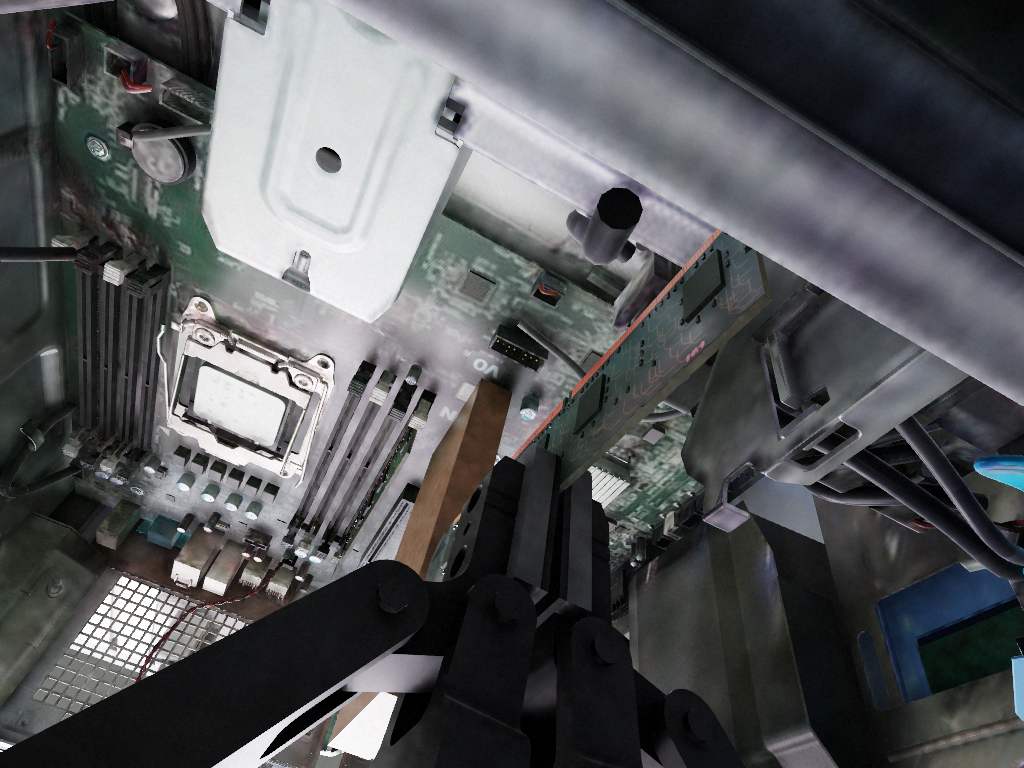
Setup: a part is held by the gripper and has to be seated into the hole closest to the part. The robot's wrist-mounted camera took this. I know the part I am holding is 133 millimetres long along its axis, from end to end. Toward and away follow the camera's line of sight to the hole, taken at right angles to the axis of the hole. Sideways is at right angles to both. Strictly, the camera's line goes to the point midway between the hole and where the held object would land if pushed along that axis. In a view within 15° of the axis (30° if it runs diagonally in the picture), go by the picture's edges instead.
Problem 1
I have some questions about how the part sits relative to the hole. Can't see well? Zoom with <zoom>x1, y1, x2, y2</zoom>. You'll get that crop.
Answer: <zoom>280, 300, 720, 740</zoom>
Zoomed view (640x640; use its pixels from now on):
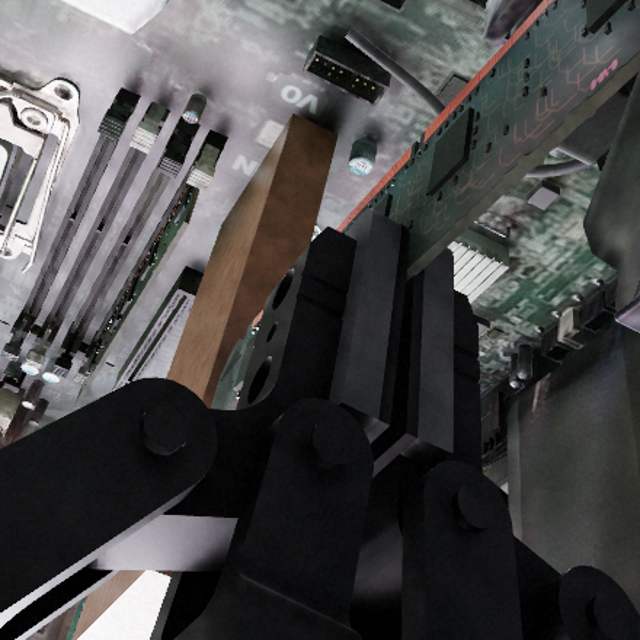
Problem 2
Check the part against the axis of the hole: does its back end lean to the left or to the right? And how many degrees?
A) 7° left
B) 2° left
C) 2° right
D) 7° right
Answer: C
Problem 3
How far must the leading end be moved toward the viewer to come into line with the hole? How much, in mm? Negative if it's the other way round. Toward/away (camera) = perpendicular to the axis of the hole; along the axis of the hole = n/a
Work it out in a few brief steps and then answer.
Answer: Leading end at (232, 388), hole at (222, 413)
Gap along the axis ≈ 12.8 mm
Pushed straight in, it lands at (211, 413)
Its miss has a component of 7.9 px toward the viewer
Scale that way ≈ 4.11 px/mm
Offset = 7.9 / 4.11 = 1.9 mm
So: -1.9
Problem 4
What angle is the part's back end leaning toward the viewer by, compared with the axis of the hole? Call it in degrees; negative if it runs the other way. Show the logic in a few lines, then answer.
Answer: Leading end at (232, 388)
50 mm back along its center line: (343, 274)
If it were straight, that would be at (337, 263)
The difference has a component of 4.4 px toward the viewer
At about 4.28 px/mm, that's 4.4 / 4.28 = 1.0 mm
Its back end leans asin(1.0 / 50) = 1° that way, so its leading end points away from the viewer
So: 1
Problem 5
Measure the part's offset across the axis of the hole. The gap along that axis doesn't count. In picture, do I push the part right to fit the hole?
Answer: Yes
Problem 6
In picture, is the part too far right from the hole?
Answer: No
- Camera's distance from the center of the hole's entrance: 20.8 cm
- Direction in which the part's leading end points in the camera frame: [-0.46, 0.59, 0.66]
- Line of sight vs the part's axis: 32°
